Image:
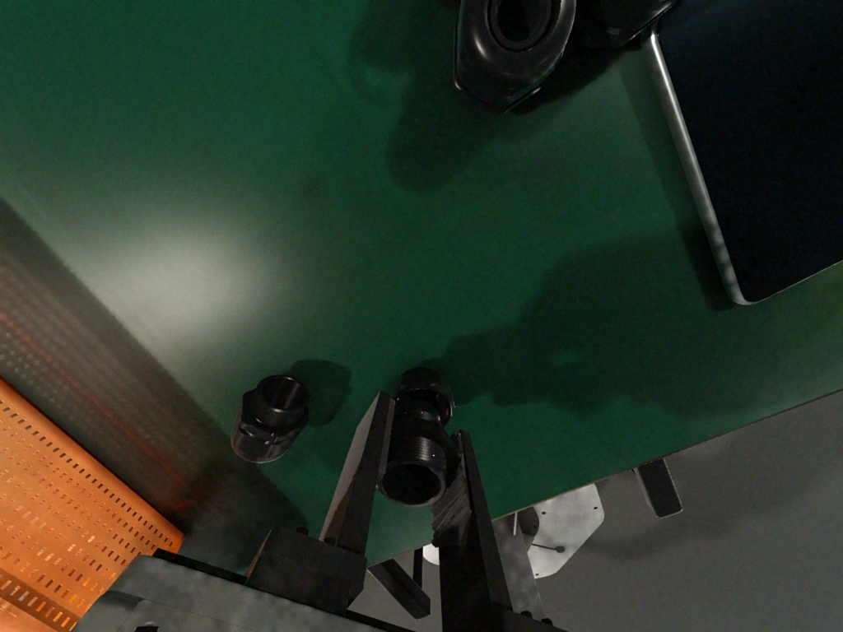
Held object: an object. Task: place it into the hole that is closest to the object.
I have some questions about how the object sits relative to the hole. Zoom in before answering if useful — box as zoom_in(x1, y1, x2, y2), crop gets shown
zoom_in(330, 300, 530, 500)
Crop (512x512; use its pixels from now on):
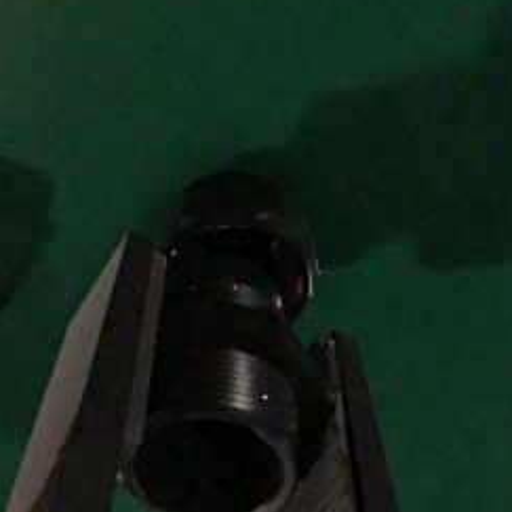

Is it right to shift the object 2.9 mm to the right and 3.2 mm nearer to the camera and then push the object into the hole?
No. That move goes the wrong way. Tilt the object's back end 3.6 degrees nearer to the camera, pivoting on its leading end. Shift the object 2.9 mm to the right and 3.2 mm further from the camera. Then push it straight in.

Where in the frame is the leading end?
(220, 289)

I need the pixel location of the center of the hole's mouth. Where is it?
(232, 286)

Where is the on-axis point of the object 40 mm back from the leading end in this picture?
(209, 444)

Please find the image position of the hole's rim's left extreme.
(164, 282)

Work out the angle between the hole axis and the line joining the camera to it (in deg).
38.9 degrees

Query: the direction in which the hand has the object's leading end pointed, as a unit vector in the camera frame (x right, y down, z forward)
[0.03, -0.41, 0.91]

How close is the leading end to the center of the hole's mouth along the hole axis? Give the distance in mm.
5.3 mm

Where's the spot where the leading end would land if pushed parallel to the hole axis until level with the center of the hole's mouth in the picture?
(221, 274)

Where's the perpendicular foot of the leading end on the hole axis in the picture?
(232, 300)
